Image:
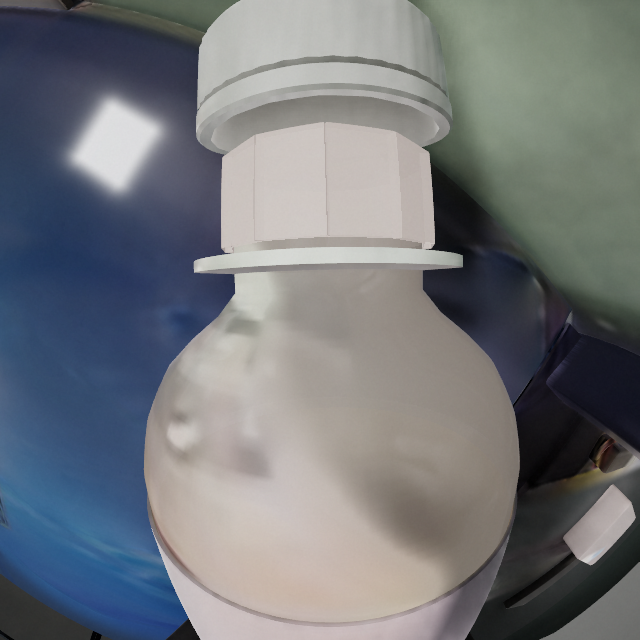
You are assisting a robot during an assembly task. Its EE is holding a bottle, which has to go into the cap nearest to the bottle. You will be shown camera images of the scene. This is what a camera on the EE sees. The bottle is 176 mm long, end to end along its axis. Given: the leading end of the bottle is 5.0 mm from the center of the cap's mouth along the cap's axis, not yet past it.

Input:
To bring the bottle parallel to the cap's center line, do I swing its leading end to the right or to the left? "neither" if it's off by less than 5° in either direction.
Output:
neither
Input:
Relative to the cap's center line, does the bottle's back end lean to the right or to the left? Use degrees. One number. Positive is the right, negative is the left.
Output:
-1
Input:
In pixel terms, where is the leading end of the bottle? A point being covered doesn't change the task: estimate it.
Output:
[326, 168]
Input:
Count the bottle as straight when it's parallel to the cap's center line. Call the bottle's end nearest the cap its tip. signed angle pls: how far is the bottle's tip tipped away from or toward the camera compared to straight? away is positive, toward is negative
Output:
+10°
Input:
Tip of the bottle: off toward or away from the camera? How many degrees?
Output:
Away, 10°
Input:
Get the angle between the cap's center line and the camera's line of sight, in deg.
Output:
75°
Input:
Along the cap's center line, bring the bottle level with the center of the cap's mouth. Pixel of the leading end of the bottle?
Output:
[324, 139]
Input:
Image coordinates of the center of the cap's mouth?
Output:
[325, 135]
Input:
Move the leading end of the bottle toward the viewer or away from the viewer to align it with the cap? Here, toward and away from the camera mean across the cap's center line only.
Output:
Toward
